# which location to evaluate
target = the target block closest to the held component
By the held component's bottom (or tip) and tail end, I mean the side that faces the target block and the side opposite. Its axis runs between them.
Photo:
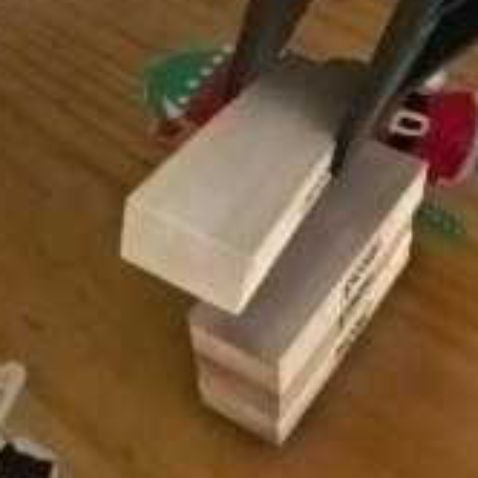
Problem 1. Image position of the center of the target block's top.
(320, 229)
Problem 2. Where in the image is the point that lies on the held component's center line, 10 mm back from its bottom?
(269, 147)
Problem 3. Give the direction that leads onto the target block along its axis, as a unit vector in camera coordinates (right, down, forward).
[-0.06, 0.78, 0.62]
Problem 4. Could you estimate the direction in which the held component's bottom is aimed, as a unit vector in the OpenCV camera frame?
[-0.29, 0.82, 0.49]
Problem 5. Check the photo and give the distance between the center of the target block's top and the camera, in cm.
17.5 cm
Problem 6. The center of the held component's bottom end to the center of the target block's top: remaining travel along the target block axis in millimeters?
20.8 mm
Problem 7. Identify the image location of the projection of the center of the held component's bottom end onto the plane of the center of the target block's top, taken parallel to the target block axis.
(261, 248)
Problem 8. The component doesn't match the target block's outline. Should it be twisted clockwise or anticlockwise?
clockwise
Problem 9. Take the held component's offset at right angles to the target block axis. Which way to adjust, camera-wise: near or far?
Far.
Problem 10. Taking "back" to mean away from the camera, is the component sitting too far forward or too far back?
too far forward
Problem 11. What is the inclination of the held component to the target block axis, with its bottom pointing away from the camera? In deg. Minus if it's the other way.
-7
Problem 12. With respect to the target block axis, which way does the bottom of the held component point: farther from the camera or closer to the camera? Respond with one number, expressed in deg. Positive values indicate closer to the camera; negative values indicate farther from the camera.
7
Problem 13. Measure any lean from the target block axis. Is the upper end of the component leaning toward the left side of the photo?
No
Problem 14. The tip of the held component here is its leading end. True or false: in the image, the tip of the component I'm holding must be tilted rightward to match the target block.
True
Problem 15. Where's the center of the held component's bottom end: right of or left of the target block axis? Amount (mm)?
Left, 14.1 mm
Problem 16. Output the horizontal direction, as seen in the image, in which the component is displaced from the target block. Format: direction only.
left
